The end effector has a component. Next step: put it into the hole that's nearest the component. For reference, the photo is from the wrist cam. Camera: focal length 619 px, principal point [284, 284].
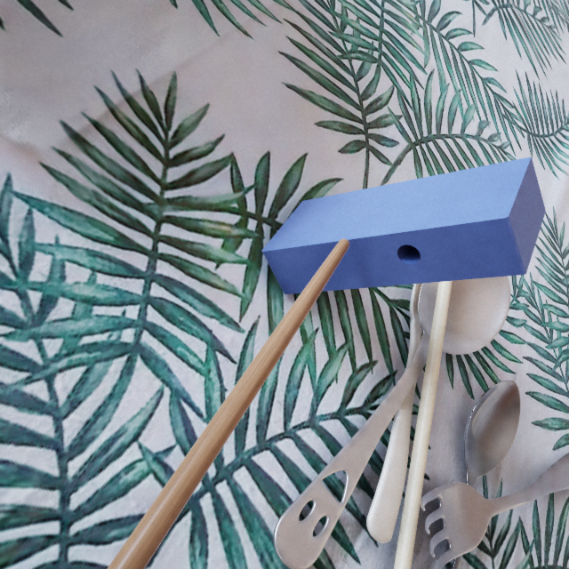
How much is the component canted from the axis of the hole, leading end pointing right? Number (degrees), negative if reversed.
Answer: 0
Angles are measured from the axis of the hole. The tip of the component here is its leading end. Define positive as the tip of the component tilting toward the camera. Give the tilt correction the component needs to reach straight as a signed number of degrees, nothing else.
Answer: 4
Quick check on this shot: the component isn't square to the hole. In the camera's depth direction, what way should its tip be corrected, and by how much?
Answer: Toward the camera, 4°
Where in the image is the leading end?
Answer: [345, 242]
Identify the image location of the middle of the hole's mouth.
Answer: [408, 254]
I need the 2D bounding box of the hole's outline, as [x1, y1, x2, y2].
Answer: [397, 244, 420, 264]
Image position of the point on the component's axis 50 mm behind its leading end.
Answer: [278, 341]
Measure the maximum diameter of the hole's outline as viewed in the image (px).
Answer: 24 px
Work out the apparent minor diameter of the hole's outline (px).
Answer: 18 px
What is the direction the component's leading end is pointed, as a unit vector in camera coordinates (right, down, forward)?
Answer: [0.41, -0.56, 0.72]
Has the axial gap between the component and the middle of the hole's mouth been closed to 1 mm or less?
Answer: no
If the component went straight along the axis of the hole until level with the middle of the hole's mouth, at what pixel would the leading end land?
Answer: [349, 235]
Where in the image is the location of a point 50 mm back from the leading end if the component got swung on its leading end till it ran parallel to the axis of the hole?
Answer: [273, 348]
